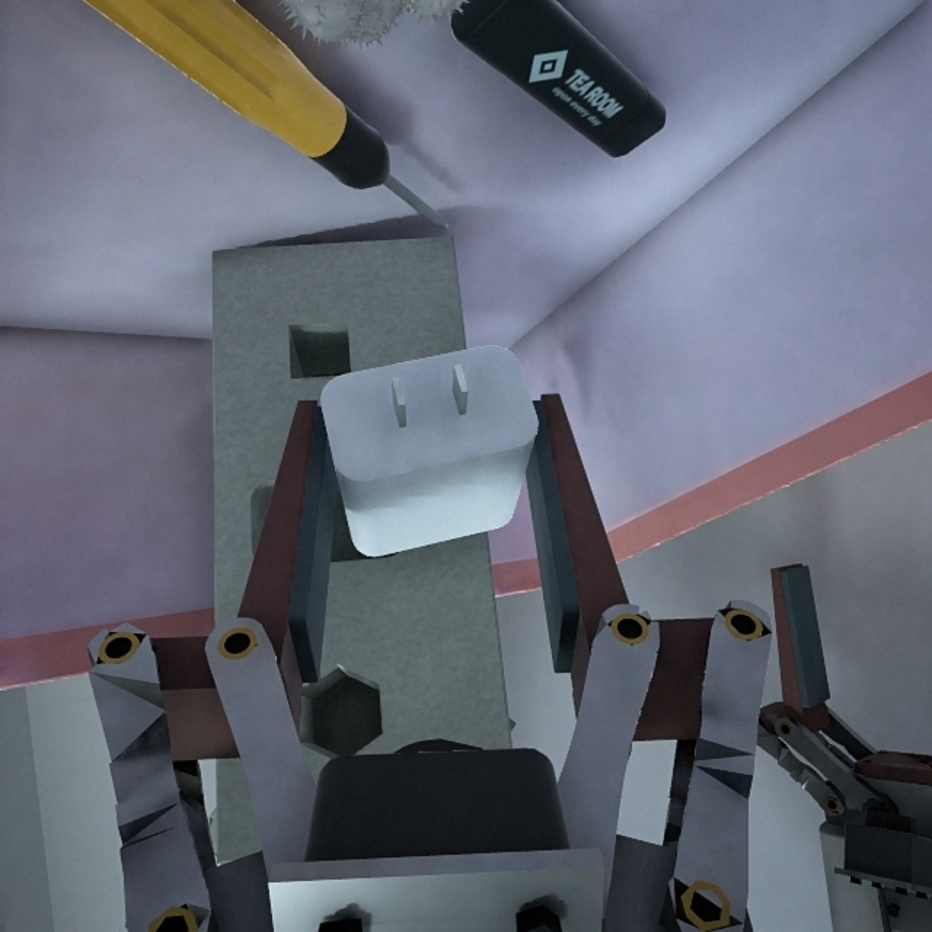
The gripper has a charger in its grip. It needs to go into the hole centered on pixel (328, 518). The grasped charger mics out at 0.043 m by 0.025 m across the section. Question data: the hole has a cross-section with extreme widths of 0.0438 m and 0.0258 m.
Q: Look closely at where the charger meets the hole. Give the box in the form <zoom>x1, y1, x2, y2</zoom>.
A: <zoom>220, 320, 730, 830</zoom>
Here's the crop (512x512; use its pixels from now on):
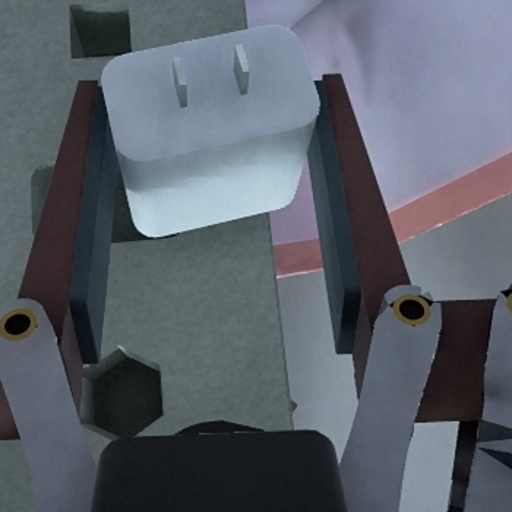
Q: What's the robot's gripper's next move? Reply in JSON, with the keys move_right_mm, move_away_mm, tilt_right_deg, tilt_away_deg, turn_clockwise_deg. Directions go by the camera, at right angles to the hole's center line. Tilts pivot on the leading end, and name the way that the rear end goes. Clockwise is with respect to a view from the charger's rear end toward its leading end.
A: {"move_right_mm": -27.6, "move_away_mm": 6.1, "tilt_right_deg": -1, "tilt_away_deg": -5, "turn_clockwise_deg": 9}
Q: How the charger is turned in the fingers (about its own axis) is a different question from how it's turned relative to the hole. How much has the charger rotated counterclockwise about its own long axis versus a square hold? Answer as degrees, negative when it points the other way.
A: +12
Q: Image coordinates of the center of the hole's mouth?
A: [109, 198]
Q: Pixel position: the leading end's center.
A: [209, 179]
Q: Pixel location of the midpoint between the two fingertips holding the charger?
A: [211, 111]
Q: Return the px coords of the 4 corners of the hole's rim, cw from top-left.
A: [30, 162], [182, 150], [189, 236], [32, 250]
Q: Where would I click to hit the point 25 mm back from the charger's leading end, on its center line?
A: [209, 140]
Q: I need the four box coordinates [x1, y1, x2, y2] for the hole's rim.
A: [30, 150, 189, 250]
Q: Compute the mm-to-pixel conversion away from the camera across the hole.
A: 3.4
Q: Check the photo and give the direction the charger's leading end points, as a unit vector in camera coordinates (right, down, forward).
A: [-0.05, 0.41, 0.91]
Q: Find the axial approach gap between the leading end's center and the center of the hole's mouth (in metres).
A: 0.0228
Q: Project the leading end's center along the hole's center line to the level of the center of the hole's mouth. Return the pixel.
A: [208, 202]
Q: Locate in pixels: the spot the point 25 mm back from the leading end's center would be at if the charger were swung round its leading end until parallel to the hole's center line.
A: [210, 149]
